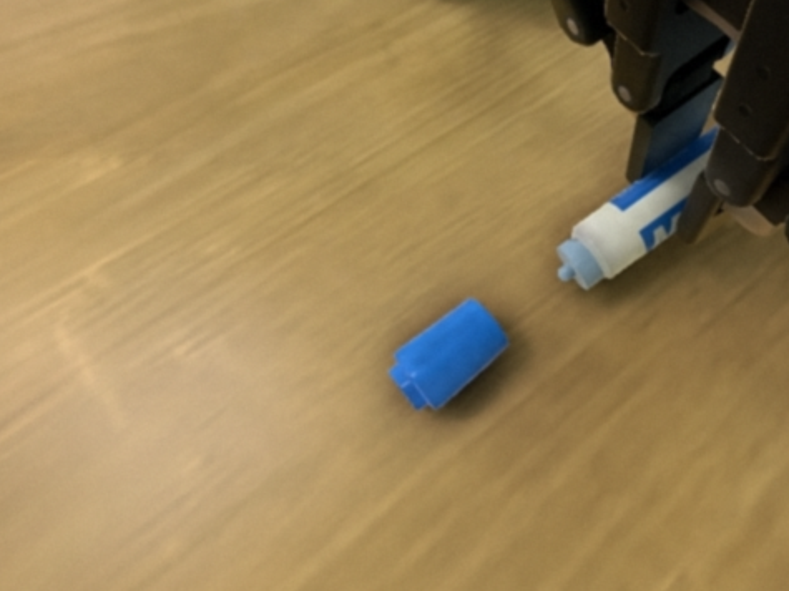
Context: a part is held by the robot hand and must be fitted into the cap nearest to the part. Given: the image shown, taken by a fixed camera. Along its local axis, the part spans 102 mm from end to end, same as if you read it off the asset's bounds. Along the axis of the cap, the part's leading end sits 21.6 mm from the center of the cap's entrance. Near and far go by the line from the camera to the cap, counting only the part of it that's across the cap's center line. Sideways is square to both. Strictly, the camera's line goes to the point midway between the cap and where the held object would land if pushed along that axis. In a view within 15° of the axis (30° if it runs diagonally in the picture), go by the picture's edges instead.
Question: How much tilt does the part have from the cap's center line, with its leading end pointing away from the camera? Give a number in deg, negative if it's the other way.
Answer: 11
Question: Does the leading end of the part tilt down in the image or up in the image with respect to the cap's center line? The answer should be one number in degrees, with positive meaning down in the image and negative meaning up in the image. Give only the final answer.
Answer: -5
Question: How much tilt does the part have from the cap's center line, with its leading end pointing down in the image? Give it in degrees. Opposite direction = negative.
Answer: -5
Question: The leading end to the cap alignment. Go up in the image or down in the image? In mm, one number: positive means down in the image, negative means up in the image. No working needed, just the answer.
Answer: -3
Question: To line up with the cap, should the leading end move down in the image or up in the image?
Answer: up
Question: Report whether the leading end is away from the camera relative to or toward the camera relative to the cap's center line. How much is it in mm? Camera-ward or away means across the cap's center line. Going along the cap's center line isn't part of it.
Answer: Can't tell exactly from this view: somewhere between 11 mm toward and 0 mm. I'd look again from closer, or from another side.
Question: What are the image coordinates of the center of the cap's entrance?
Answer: (488, 321)
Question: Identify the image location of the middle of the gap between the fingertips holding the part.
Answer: (685, 189)
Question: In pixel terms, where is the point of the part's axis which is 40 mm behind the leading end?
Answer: (674, 194)
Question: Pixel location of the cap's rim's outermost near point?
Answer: (492, 317)
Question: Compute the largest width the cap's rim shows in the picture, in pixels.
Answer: 55 px
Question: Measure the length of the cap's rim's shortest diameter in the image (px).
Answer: 10 px
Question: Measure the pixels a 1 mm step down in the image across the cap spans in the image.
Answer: 3.9
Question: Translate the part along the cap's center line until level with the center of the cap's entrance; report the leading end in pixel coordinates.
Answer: (498, 330)
